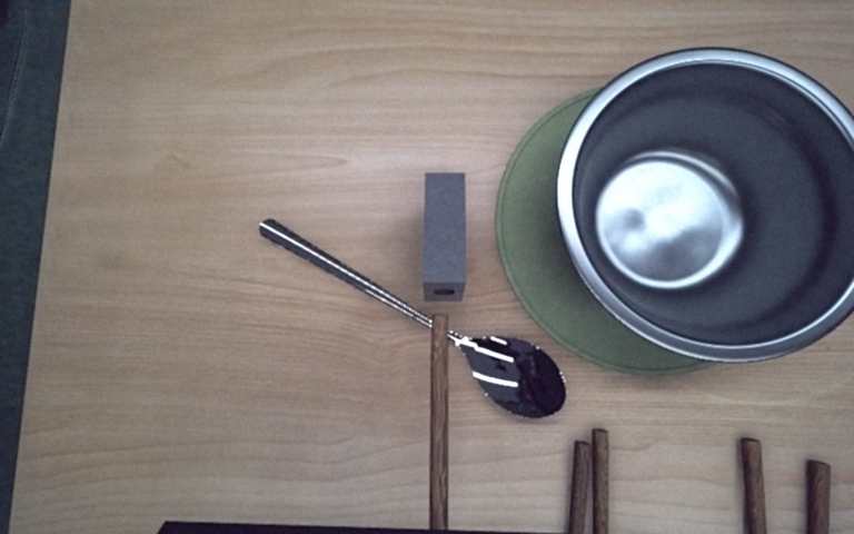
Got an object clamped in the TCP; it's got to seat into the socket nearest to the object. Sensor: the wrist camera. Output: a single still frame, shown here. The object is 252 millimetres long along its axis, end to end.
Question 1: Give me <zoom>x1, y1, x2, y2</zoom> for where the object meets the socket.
<zoom>370, 250, 510, 390</zoom>
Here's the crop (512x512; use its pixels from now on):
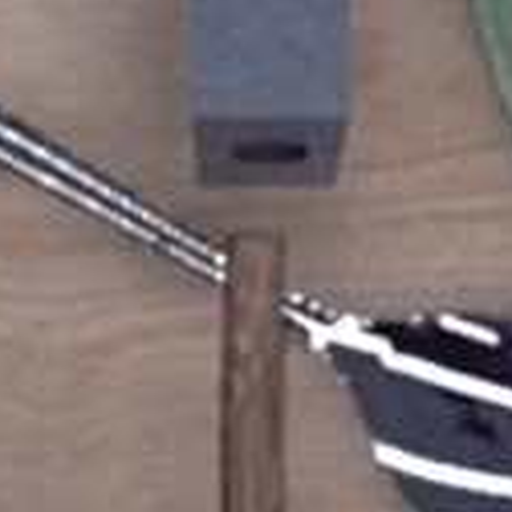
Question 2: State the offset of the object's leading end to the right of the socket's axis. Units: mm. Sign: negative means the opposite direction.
-1.7
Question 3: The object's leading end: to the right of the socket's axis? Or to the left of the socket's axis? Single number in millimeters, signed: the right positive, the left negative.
-1.7
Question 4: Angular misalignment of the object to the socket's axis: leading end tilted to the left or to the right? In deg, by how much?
0°
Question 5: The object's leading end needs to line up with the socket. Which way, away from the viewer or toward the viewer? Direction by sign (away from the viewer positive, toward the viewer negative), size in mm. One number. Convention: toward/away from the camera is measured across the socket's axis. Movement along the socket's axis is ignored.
0.2
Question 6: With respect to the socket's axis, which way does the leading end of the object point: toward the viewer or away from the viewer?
Away
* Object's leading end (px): [254, 238]
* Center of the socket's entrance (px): [269, 153]
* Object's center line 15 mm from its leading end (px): [253, 363]
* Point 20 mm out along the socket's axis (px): [268, 319]
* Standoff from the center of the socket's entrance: 10.5 mm
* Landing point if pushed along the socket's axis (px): [255, 152]
